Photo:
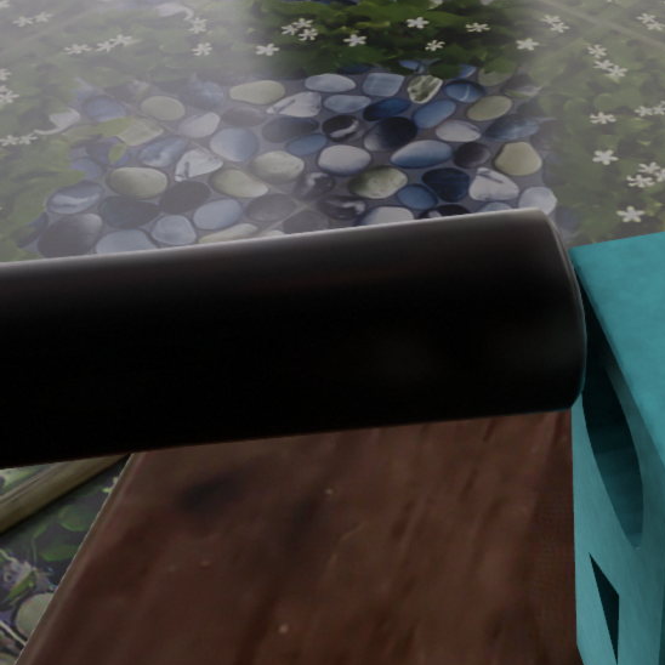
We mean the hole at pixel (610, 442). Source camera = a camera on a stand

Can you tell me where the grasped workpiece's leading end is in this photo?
[566, 306]
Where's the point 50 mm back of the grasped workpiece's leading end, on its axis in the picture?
[189, 345]
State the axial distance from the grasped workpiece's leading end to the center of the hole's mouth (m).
0.0028 m
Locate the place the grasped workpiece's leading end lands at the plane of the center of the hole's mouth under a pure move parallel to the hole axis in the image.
[585, 303]
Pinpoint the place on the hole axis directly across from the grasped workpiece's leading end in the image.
[591, 446]
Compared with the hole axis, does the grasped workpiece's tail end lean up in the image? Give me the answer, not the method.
yes
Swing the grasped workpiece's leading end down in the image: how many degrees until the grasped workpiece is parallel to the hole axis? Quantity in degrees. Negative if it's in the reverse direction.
-4
